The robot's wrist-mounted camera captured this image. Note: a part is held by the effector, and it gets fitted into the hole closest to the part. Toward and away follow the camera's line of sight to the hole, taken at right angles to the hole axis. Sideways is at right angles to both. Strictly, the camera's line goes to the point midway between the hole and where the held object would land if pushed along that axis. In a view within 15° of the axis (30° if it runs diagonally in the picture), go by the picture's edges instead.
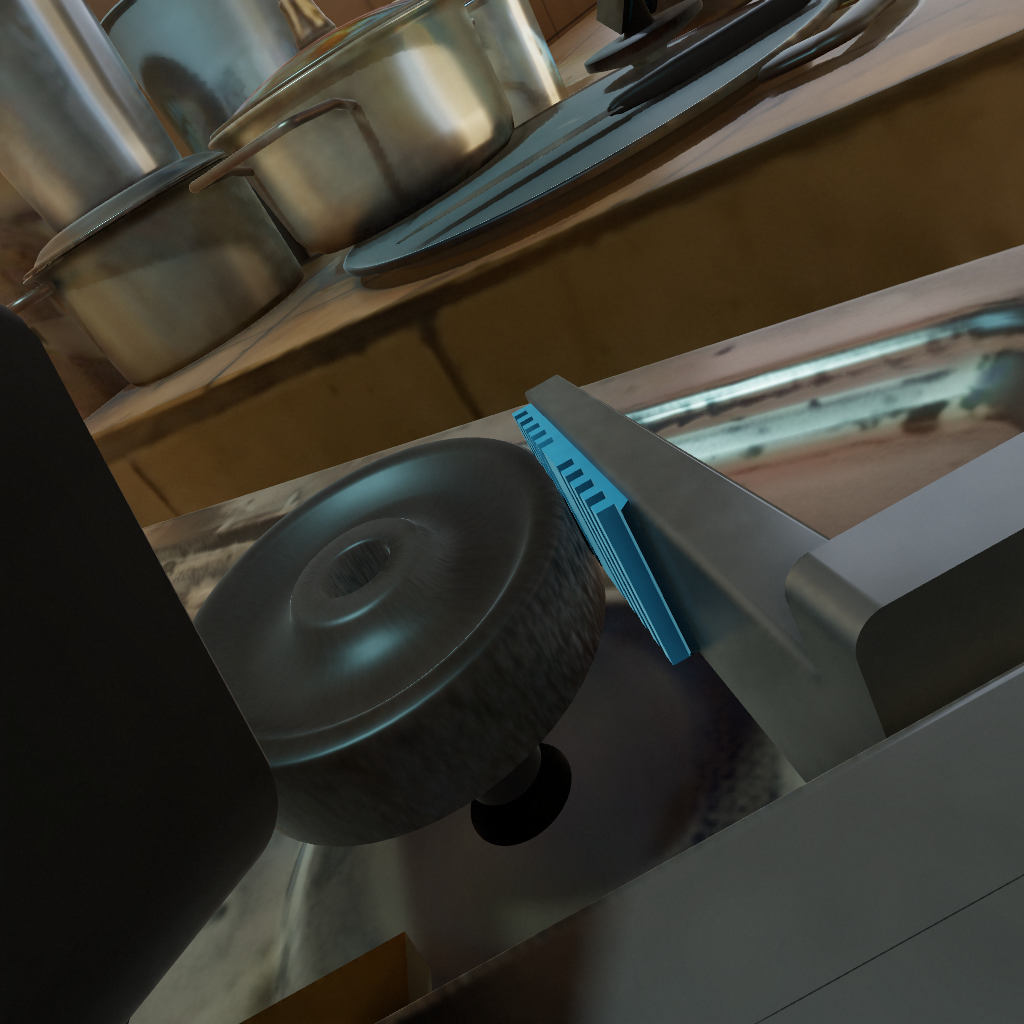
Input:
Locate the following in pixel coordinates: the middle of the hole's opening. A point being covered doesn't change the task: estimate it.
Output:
(520, 791)
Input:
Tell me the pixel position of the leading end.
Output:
(506, 770)
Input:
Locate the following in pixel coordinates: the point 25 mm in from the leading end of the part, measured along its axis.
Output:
(443, 687)
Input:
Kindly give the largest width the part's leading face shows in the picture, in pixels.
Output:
84
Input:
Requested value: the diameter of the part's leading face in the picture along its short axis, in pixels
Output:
62
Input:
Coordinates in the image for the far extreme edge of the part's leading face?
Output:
(487, 746)
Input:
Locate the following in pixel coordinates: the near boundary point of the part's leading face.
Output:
(526, 795)
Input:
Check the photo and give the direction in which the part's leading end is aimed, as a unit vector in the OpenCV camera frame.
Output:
[0.41, 0.73, 0.55]
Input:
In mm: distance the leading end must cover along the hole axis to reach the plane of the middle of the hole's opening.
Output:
6.3 mm
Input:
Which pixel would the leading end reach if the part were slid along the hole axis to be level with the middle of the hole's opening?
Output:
(522, 789)
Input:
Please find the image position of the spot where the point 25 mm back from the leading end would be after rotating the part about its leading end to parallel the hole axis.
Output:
(435, 683)
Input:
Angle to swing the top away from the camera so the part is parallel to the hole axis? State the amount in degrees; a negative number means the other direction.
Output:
5
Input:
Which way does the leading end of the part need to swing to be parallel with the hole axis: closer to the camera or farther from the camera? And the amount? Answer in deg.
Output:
5° closer
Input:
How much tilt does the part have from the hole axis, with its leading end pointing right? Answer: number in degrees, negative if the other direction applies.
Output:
-1
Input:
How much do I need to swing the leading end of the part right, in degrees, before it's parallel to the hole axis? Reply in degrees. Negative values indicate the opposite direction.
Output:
1
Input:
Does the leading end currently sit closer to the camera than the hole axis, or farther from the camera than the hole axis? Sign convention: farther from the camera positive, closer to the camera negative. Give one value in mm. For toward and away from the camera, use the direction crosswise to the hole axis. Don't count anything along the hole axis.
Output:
0.1
